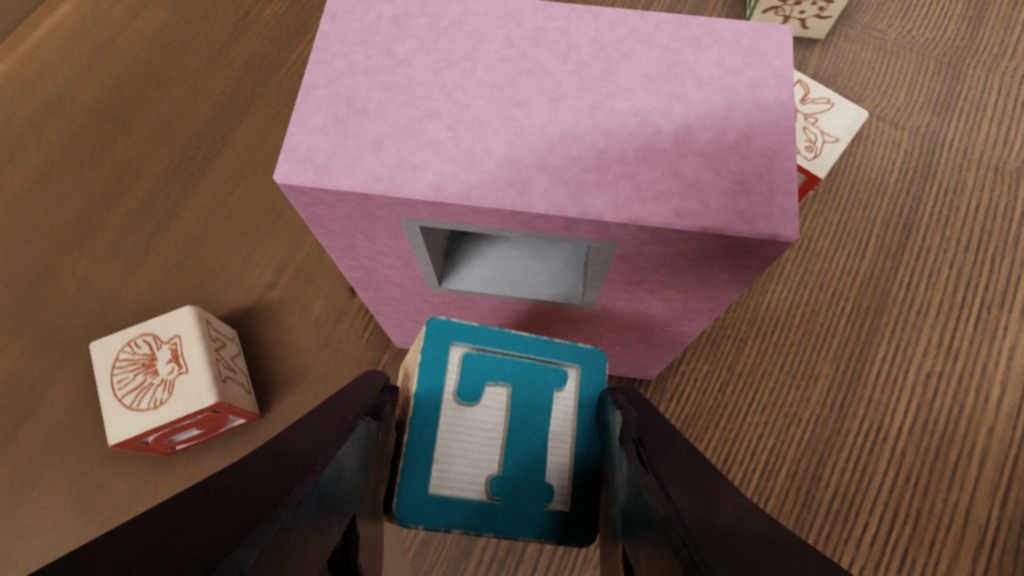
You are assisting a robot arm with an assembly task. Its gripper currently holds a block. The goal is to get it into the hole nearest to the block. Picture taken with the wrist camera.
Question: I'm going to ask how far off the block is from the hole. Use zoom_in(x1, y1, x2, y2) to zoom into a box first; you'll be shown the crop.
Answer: zoom_in(240, 80, 730, 570)
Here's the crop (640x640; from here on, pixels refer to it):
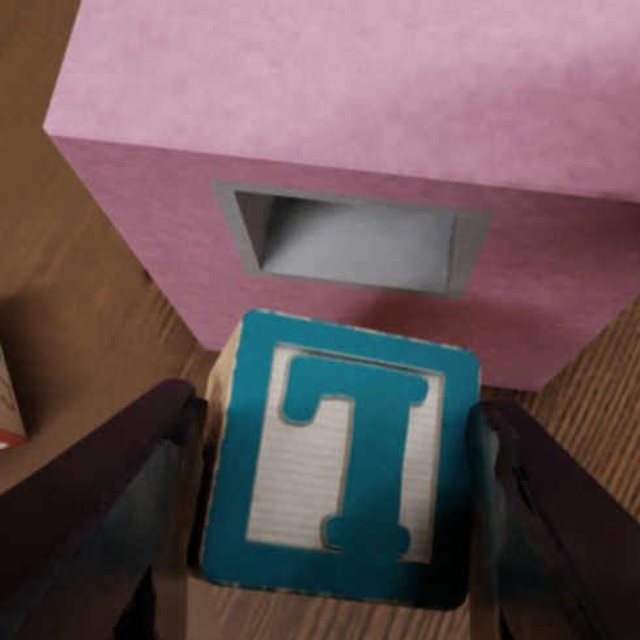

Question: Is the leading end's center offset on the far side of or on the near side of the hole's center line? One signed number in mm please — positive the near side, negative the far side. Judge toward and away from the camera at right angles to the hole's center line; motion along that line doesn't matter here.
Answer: +3.9

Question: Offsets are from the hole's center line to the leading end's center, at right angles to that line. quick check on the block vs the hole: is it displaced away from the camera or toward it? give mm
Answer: toward the camera, 3.9 mm

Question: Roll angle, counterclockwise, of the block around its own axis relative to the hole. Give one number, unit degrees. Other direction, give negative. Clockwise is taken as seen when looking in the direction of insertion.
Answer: -17

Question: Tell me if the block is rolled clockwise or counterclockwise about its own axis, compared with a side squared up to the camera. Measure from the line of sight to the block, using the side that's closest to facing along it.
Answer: Clockwise

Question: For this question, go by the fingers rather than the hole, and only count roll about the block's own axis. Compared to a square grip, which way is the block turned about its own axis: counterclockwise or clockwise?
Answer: Clockwise
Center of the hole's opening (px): (352, 247)
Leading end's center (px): (335, 355)
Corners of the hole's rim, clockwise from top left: (233, 190), (470, 218), (446, 293), (260, 270)
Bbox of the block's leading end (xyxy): [213, 303, 481, 392]
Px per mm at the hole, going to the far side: 2.5
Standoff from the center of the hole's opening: 17.5 mm
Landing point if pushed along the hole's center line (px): (352, 237)
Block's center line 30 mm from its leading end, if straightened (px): (301, 589)
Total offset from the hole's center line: 3.9 mm
